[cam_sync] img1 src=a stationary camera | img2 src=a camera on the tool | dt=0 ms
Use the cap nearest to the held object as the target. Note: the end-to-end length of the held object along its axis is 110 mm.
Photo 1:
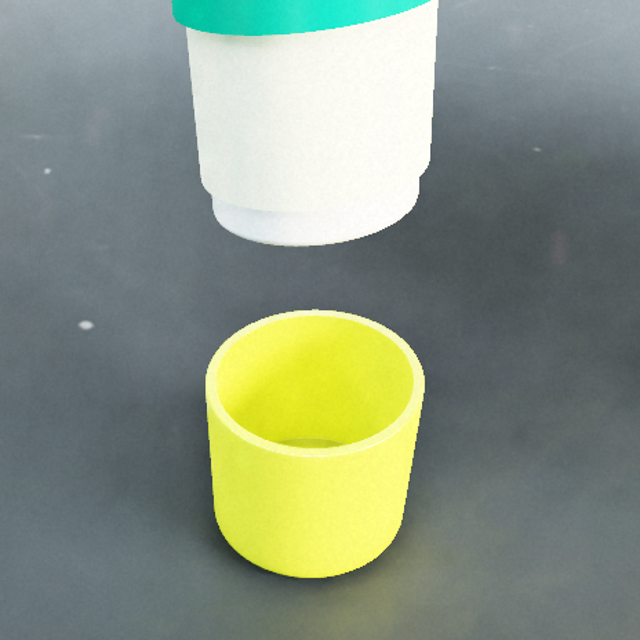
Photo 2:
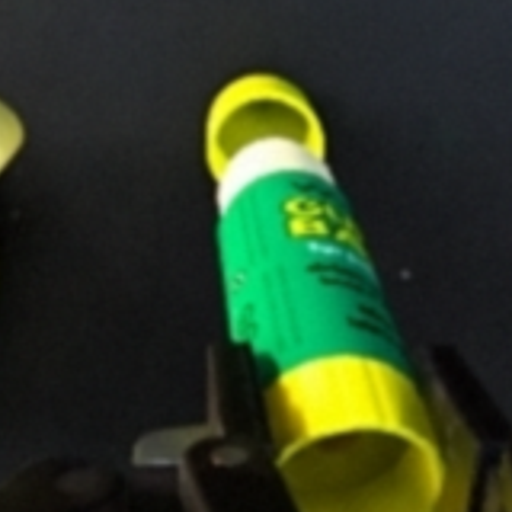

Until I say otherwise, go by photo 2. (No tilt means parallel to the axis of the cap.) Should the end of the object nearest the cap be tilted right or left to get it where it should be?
right

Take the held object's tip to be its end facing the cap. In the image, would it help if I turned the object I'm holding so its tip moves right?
Yes

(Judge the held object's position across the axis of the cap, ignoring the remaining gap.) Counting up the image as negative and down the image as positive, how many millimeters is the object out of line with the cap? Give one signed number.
+3 mm

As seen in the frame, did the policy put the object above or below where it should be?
Below

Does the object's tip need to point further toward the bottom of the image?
Yes

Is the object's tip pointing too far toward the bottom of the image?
No

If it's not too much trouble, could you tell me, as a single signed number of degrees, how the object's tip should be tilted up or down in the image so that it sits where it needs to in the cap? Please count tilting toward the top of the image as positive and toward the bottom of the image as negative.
-10°

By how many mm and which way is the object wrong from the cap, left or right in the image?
1 mm right
